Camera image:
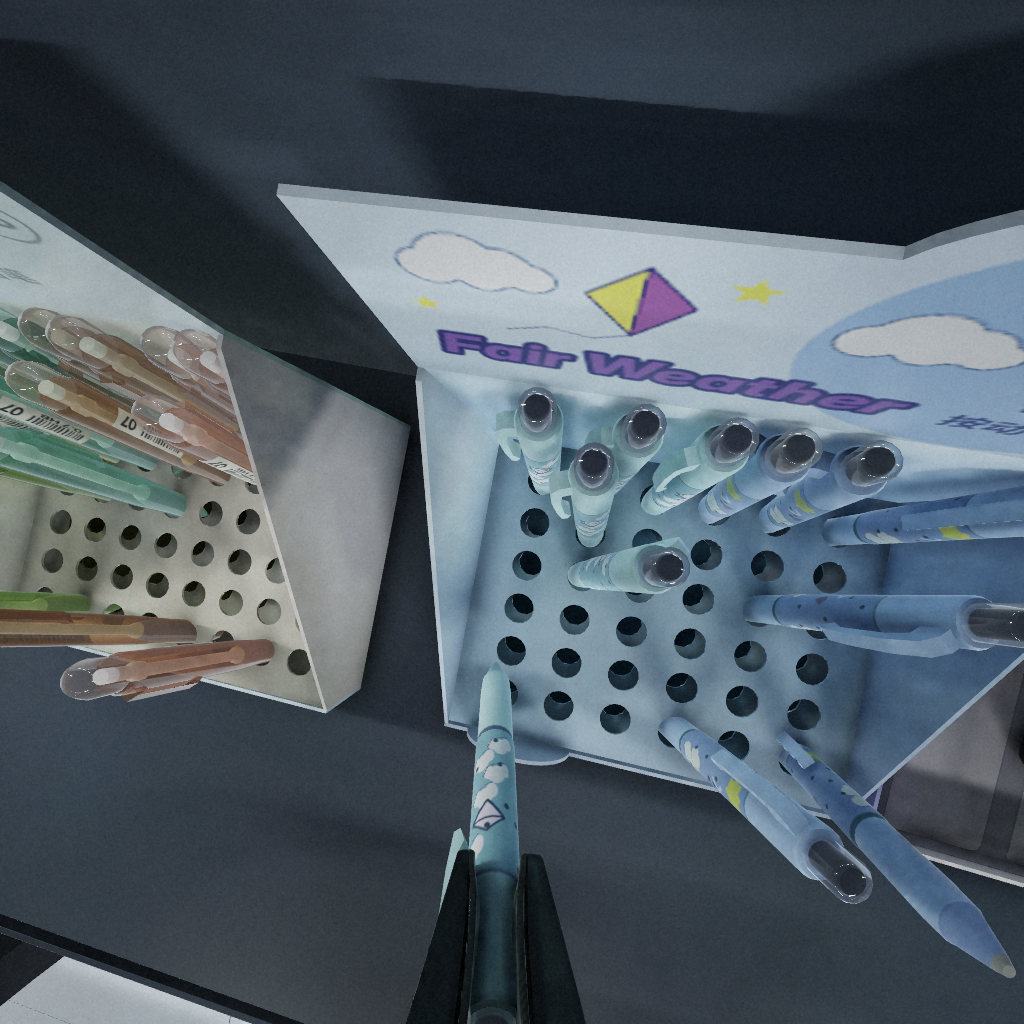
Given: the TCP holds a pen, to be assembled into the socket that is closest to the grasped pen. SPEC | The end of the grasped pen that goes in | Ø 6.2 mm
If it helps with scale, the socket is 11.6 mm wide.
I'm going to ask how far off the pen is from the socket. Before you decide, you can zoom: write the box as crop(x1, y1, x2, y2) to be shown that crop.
crop(450, 620, 560, 730)
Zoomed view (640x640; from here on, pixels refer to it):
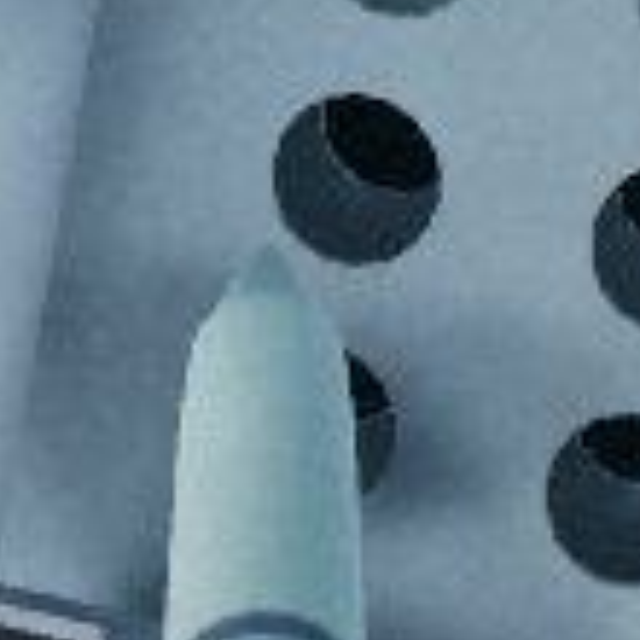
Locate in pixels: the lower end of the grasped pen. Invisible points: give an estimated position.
(269, 261)
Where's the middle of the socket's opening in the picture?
(355, 179)
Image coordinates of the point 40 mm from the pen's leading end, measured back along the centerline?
(263, 596)
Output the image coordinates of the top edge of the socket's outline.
(355, 92)
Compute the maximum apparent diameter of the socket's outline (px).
176 px
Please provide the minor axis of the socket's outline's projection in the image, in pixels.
167 px
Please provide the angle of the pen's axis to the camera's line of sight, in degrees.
25°
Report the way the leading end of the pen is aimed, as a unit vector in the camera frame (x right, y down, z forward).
[-0.02, -0.19, 0.98]
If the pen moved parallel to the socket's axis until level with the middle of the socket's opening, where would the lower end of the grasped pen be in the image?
(299, 222)
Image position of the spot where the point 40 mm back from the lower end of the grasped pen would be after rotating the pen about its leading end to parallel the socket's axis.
(128, 443)
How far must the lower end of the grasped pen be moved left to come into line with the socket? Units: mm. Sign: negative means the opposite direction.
-3.9
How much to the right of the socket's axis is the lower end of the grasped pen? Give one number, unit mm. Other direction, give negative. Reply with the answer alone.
-3.9
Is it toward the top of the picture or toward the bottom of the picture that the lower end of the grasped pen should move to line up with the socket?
up
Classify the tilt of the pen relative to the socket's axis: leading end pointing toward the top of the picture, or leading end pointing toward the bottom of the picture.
up
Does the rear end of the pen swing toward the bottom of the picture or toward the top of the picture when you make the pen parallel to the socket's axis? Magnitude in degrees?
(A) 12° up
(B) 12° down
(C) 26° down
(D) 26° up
A
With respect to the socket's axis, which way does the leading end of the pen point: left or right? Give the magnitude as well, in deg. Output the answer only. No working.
left, 10°
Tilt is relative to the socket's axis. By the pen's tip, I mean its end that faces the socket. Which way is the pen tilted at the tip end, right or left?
Left
